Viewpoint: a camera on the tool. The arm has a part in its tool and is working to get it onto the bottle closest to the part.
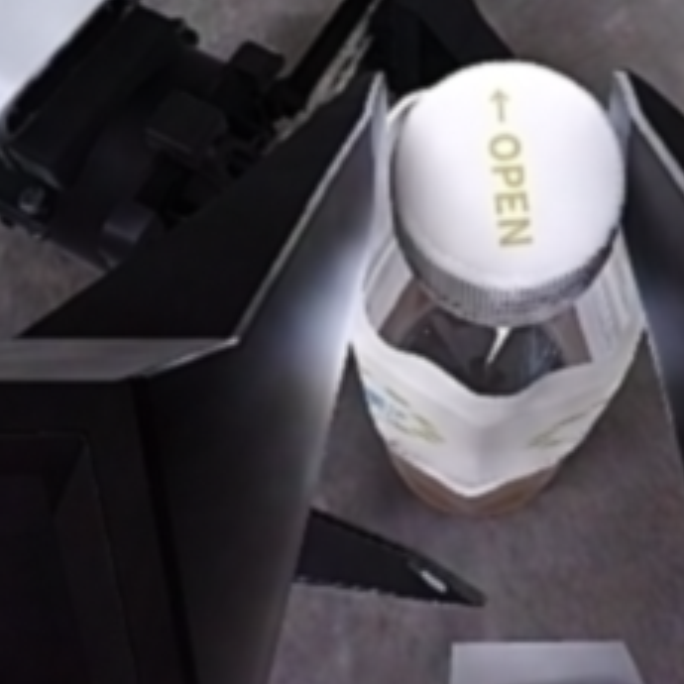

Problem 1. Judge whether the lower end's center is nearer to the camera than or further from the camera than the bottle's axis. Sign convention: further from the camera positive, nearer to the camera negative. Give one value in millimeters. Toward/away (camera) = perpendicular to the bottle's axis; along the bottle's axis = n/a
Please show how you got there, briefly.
Lower end at [505, 209], bottle at [513, 132]
Gap along the axis ≈ 2.5 mm
Pushed straight on, it lands at [504, 216]
Its miss has a component of 84.6 px nearer to the camera
Scale that way ≈ 6.77 px/mm
Offset = 84.6 / 6.77 = 12.5 mm
So: -12.5
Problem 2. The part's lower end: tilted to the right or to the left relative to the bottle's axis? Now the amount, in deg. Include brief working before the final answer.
Lower end at [505, 209]
10 mm back along its center line: [508, 179]
If it were straight, that would be at [508, 181]
The difference has a component of 0.7 px to the left
At about 7.79 px/mm, that's 0.7 / 7.79 = 0.1 mm
Its tail end leans asin(0.1 / 10) = 1° that way, so its lower end points to the right
So: Right, 1 deg
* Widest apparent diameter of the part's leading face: 220 px
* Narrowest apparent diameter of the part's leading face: 217 px
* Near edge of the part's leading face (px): [490, 327]
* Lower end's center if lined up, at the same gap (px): [514, 124]
